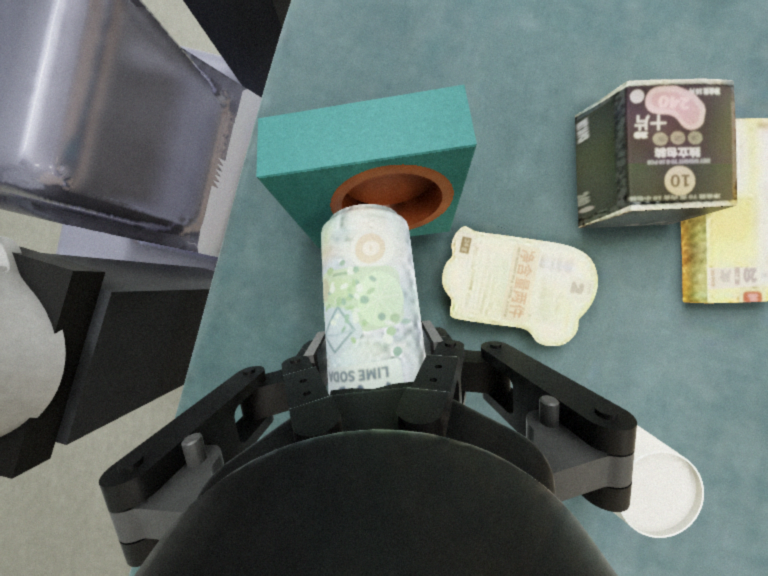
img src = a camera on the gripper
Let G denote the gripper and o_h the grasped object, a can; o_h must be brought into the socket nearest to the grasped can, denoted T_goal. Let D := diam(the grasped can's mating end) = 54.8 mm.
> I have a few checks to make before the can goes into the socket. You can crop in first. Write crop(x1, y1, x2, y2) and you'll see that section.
crop(220, 120, 550, 450)
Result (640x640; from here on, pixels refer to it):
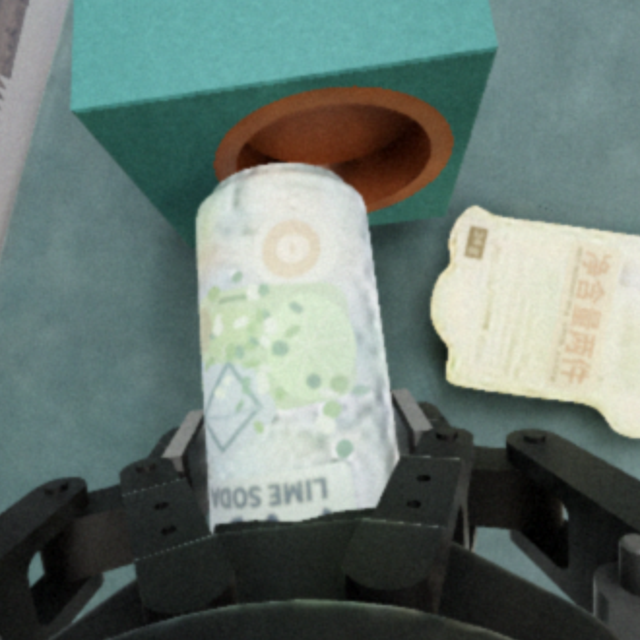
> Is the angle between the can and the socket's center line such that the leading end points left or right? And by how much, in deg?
Left, 1 degree
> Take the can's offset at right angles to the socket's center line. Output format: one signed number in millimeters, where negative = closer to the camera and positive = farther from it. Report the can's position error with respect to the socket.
9
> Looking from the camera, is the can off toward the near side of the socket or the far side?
Far side
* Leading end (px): [280, 197]
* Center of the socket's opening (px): [333, 167]
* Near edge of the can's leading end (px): [272, 160]
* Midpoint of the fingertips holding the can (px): [302, 432]
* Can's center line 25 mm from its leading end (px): [286, 268]
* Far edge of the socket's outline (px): [333, 211]
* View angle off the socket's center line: 59 degrees
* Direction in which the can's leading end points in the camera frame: [-0.10, -0.97, 0.24]
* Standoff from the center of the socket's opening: 4 mm
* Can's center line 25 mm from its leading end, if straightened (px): [285, 268]
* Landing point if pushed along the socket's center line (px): [279, 187]
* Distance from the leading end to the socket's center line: 20 mm
